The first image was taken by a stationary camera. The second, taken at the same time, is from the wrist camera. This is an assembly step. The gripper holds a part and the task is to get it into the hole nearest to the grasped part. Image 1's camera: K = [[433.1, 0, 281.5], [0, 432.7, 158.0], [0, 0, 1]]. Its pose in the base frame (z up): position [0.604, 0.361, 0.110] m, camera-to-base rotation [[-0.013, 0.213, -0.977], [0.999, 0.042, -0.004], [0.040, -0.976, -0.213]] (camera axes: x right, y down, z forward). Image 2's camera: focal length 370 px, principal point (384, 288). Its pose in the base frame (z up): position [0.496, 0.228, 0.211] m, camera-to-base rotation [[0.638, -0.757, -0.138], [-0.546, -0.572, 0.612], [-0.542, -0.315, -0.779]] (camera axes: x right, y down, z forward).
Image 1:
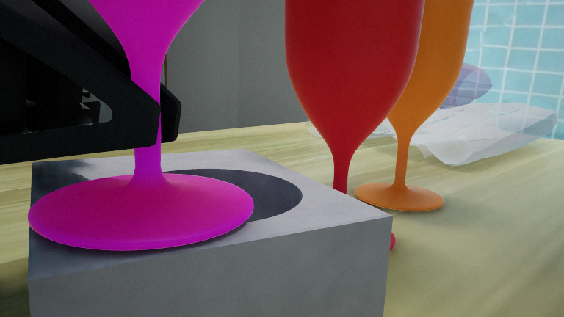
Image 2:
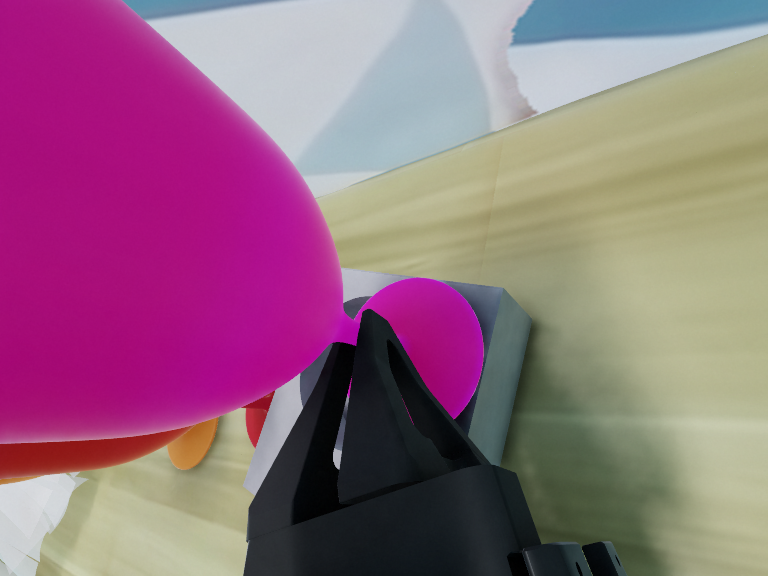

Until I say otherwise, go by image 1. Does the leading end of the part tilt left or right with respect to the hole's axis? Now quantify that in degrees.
0 degrees
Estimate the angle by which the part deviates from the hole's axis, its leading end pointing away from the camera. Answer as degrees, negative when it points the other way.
0
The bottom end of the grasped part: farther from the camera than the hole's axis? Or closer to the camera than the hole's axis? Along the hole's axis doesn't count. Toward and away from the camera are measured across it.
closer
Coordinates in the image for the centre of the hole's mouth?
(208, 191)
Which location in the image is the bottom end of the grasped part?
(148, 206)
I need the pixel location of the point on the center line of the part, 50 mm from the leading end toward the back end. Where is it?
(145, 65)
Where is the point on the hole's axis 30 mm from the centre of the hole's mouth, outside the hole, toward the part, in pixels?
(208, 120)
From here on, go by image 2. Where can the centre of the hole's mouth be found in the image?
(355, 369)
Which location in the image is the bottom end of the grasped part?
(406, 353)
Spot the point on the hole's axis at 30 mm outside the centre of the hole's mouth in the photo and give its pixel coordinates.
(316, 359)
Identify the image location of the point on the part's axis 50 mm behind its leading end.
(340, 328)
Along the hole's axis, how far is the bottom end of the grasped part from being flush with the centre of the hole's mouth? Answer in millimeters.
1.2 mm
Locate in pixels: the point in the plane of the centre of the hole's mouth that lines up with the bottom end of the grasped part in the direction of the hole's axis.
(408, 353)
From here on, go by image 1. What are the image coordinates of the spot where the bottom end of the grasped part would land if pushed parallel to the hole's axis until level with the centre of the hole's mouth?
(149, 210)
